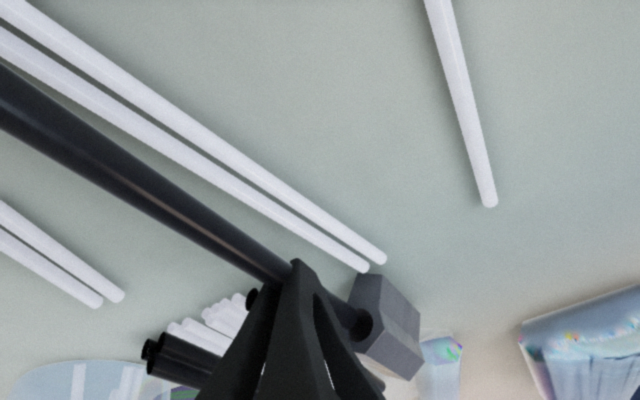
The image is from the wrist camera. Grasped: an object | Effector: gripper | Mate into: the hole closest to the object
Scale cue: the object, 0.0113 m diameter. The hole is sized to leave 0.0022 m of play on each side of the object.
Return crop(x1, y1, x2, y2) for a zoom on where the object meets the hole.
crop(310, 260, 410, 360)
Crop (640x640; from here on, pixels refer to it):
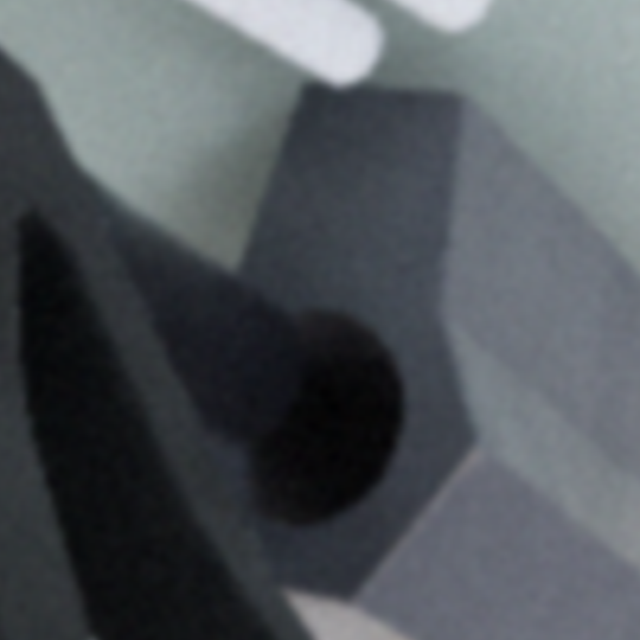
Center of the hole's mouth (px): (304, 415)
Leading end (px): (236, 369)
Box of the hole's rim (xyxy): [208, 308, 404, 527]
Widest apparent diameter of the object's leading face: 156 px
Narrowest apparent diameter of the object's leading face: 130 px
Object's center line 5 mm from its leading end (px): (204, 349)
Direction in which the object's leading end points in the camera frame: [0.51, 0.51, 0.69]
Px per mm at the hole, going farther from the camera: 12.2
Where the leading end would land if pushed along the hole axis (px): (243, 374)
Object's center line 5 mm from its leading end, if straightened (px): (205, 347)
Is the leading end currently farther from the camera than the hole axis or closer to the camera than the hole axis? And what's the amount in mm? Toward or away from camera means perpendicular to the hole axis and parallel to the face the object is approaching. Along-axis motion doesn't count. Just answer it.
Farther, 6 mm
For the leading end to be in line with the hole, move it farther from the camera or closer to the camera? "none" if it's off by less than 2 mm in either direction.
Closer
